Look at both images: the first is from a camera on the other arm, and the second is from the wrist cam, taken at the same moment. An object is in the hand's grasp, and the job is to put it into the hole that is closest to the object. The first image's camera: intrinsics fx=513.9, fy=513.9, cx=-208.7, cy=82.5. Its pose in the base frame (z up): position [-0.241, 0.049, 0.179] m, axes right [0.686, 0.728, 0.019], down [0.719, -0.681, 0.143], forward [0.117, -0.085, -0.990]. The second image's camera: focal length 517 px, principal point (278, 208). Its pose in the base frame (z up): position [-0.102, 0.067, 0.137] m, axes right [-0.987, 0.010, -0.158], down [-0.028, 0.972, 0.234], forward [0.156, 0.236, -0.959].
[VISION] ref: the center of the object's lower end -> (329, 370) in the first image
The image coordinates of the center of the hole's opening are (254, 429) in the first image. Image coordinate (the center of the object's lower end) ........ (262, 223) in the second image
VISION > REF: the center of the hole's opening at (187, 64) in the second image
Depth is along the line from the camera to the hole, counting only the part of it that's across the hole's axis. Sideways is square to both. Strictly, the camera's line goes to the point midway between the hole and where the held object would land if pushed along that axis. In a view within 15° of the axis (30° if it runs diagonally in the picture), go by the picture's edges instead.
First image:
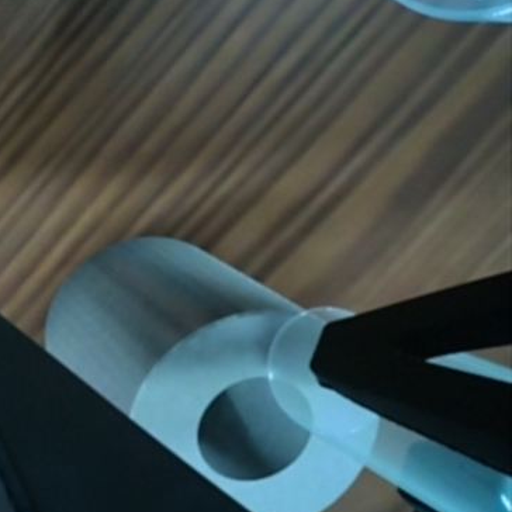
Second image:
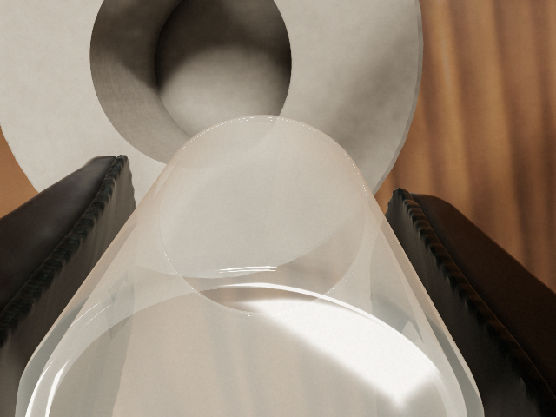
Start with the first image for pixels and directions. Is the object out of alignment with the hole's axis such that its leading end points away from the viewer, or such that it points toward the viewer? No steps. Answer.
away
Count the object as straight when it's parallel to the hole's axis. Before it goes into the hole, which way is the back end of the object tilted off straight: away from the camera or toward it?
The back end is tilted 8° toward the camera.
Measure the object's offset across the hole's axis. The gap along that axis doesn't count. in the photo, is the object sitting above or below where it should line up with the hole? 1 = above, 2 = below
1
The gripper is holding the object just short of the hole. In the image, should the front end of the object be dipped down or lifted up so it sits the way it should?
up
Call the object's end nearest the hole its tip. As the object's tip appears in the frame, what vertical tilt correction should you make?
Tip tilted up
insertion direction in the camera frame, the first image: [-0.02, -0.14, 0.99]
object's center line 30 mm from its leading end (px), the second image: (255, 360)
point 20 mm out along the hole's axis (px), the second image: (128, 58)
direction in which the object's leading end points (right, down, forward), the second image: [-0.01, -0.35, 0.94]
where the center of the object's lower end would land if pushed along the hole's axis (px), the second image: (272, 208)
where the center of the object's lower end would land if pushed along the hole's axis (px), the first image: (293, 346)
